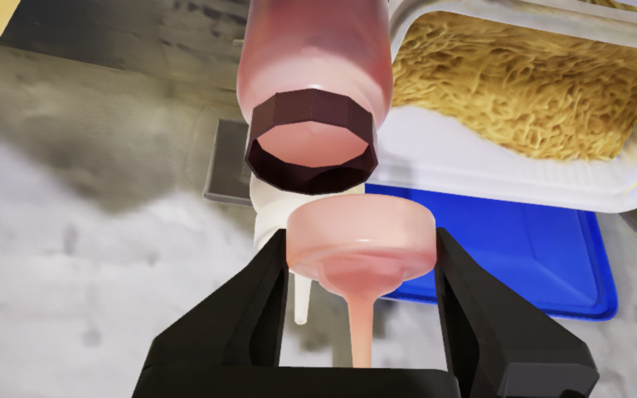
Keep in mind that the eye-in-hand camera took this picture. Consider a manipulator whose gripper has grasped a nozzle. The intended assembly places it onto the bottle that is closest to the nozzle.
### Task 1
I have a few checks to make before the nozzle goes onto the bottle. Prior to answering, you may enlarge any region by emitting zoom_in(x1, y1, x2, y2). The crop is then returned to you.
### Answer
zoom_in(190, 38, 550, 398)
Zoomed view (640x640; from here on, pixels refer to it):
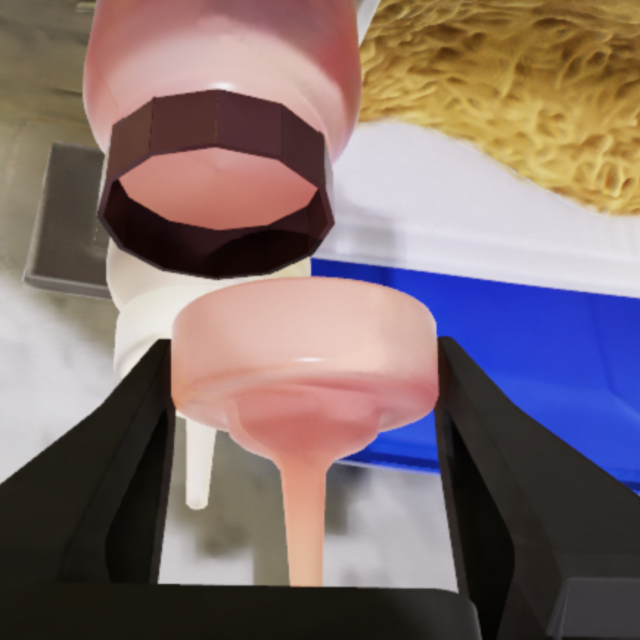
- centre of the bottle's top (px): (215, 220)
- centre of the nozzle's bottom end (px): (301, 328)
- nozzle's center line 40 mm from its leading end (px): (305, 528)
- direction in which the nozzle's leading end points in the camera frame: [0.02, -0.92, 0.38]
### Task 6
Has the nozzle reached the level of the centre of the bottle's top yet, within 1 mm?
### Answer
no
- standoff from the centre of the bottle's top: 21.3 mm
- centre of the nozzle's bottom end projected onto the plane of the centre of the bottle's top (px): (300, 242)
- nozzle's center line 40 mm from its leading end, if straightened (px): (304, 522)
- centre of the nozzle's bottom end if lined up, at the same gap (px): (211, 308)
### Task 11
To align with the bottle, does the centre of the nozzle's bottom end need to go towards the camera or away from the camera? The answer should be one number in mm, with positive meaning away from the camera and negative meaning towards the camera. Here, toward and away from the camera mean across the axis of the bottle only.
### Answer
-7.6
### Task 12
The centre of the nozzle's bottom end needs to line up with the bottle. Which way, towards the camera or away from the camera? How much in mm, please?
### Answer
towards, 7.6 mm
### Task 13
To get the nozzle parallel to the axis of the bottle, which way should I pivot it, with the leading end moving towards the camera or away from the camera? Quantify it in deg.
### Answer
away, 8 degrees
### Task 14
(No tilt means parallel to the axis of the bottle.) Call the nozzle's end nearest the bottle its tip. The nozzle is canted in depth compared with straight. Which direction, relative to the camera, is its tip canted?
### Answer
Toward the camera
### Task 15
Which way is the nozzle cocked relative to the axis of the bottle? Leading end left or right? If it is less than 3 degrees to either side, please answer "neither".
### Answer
neither
